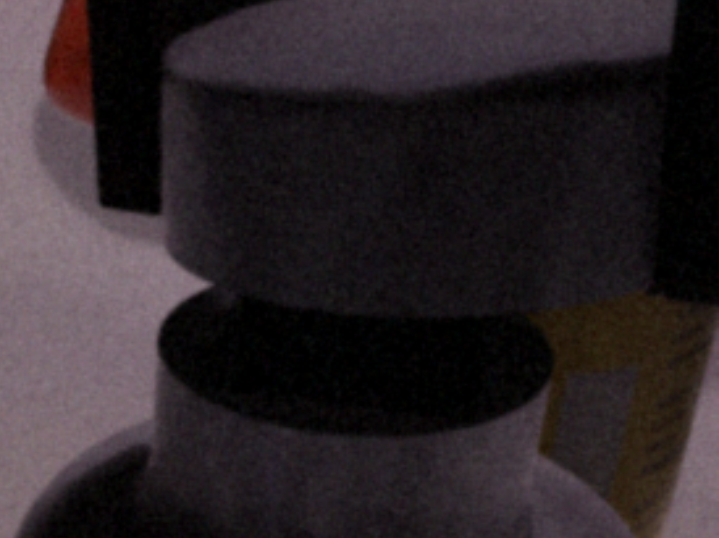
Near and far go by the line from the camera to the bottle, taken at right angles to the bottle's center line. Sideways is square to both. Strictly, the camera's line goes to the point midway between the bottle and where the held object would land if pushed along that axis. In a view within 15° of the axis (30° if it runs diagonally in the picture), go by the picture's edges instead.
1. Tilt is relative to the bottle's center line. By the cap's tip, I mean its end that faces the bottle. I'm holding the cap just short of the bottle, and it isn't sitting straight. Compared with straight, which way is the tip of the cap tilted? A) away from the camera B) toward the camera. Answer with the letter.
B
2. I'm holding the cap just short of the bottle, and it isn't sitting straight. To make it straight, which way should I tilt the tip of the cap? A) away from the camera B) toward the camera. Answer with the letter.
A
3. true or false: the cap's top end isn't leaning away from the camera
false
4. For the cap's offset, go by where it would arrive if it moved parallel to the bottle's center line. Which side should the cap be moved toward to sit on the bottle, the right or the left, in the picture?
left
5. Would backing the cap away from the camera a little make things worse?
No
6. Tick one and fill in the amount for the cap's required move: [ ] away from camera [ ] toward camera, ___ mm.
Away from camera, 2 mm
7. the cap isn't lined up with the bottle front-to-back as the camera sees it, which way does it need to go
back, away from the camera
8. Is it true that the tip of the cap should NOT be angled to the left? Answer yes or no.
no
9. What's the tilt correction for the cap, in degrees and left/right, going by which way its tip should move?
4° left
